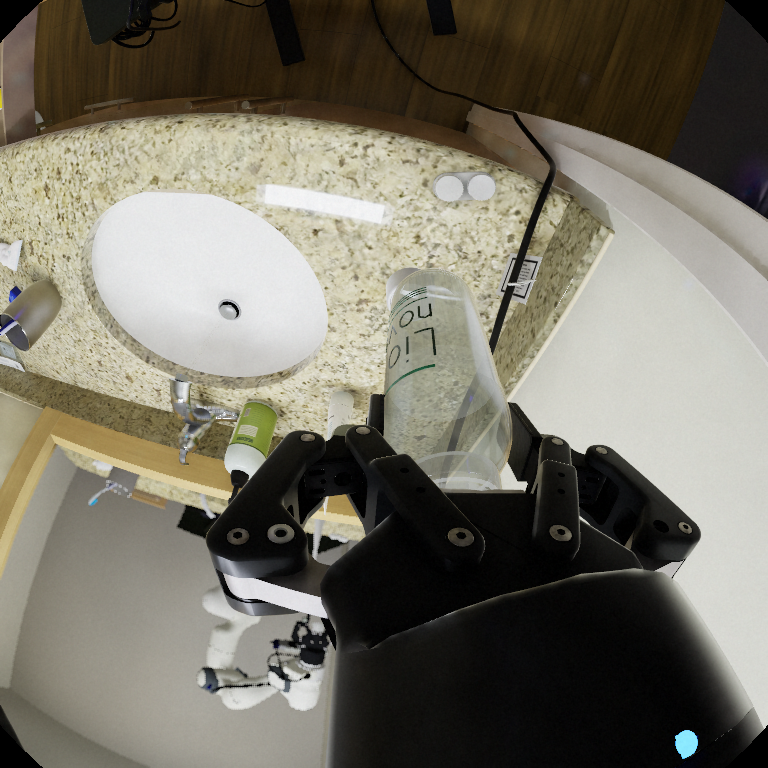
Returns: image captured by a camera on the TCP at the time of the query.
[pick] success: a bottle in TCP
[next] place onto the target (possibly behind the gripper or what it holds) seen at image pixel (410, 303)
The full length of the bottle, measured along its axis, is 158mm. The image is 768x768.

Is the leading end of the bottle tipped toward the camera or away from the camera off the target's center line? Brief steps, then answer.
Leading end at (432, 303)
50 mm back along its center line: (438, 349)
If it were straight, that would be at (437, 351)
The difference has a component of 1.9 px toward the camera
At about 1.32 px/mm, that's 1.9 / 1.32 = 1.4 mm
Its back end leans asin(1.4 / 50) = 2° that way, so its leading end points away from the camera
=> Away
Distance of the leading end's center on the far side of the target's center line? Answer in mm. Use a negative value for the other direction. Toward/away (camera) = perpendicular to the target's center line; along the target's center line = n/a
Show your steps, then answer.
Leading end at (432, 303), target at (410, 303)
Gap along the axis ≈ 5.8 mm
Pushed straight on, it lands at (432, 298)
Its miss has a component of 4.0 px toward the camera
Scale that way ≈ 1.2 px/mm
Offset = 4.0 / 1.2 = 3.3 mm
=> -3.3
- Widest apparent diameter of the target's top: 47 px
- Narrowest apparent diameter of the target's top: 39 px
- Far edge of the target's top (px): (412, 322)
